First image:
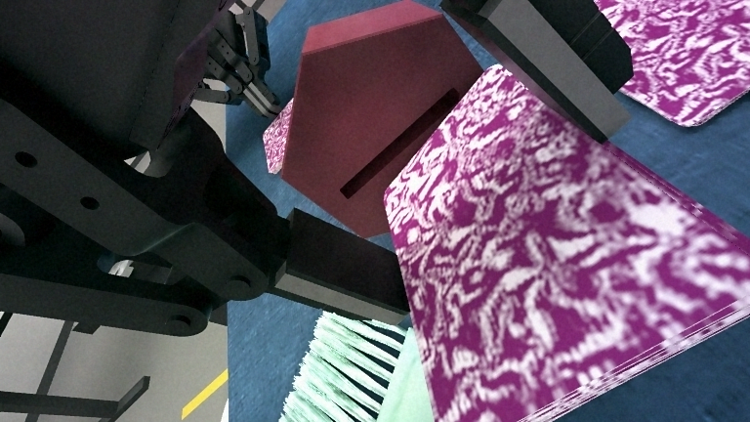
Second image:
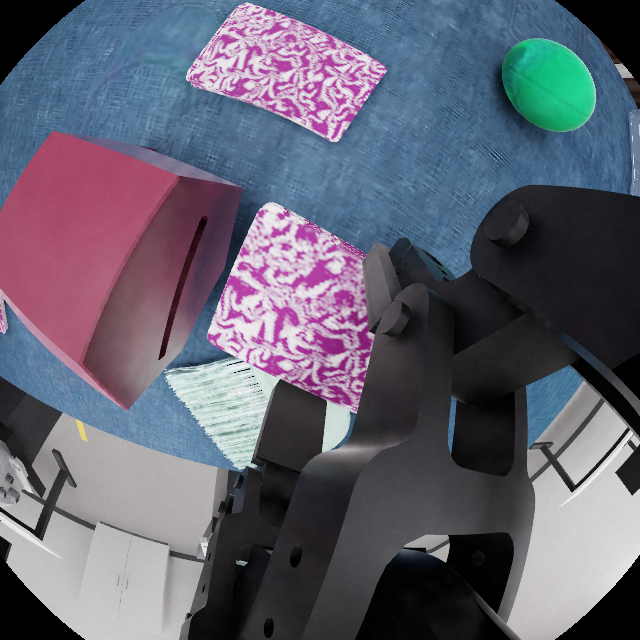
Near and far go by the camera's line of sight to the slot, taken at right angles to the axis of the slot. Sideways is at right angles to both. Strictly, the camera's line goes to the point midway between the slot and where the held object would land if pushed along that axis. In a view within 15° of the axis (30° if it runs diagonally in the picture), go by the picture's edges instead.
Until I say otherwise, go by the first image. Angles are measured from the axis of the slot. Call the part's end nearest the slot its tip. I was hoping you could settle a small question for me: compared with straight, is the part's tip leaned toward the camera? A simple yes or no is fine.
Yes
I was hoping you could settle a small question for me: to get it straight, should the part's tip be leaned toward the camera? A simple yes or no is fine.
No
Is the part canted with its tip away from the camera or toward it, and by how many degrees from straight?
Tip toward the camera, 2.8°
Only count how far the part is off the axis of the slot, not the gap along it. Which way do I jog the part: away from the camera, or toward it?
away
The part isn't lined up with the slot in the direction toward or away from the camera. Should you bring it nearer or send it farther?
Farther
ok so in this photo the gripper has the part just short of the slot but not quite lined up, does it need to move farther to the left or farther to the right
farther to the left
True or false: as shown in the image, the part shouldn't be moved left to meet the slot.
False
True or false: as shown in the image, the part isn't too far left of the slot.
True
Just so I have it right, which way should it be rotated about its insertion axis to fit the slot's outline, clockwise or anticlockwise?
Clockwise
